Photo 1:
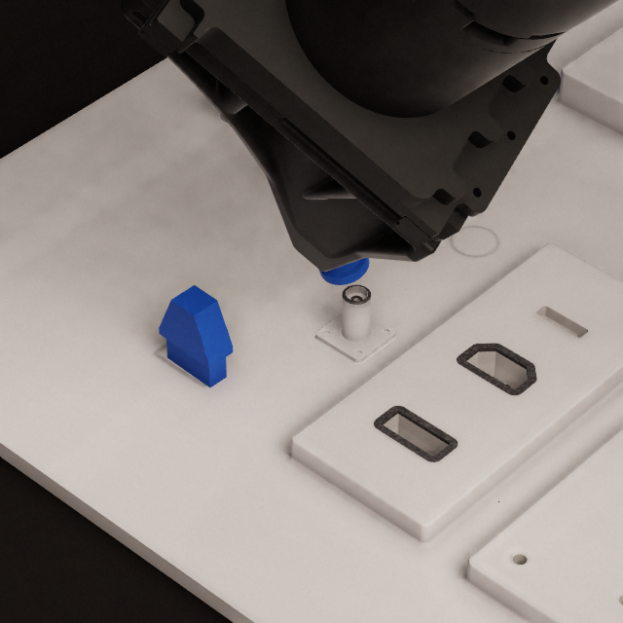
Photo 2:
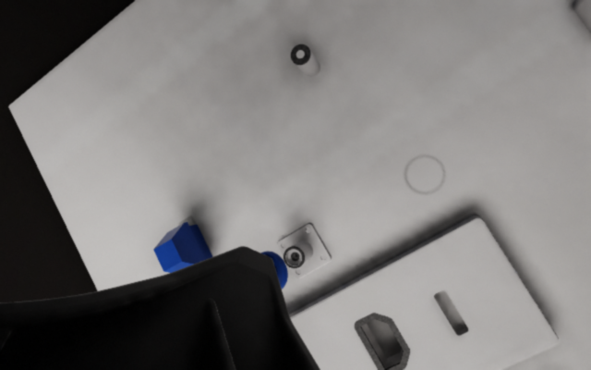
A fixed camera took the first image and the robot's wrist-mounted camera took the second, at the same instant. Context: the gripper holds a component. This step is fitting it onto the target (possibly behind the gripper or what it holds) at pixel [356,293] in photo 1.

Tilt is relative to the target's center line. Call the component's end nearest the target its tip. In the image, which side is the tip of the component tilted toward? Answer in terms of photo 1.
Right
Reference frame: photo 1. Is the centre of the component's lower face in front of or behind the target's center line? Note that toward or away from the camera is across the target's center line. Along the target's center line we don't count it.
In front
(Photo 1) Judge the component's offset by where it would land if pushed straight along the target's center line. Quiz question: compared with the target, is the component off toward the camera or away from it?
Toward it
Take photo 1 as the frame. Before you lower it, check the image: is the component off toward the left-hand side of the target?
Yes
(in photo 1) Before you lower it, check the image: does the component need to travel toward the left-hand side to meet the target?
No
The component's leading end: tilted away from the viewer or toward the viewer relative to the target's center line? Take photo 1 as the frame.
Away
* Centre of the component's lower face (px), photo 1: (344,266)
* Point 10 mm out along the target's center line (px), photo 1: (357,267)
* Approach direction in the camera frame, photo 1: [0.00, 0.75, 0.66]
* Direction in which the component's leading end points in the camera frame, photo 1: [0.23, 0.64, 0.73]
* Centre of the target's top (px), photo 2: (293,257)
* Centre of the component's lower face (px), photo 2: (270,271)
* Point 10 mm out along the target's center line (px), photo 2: (286,262)
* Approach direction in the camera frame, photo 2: [0.26, 0.00, 0.97]
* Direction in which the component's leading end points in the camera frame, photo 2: [0.50, -0.06, 0.86]
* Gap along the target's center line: 13.5 mm
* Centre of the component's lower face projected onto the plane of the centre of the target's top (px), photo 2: (282,264)
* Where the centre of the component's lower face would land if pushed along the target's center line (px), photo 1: (344,302)
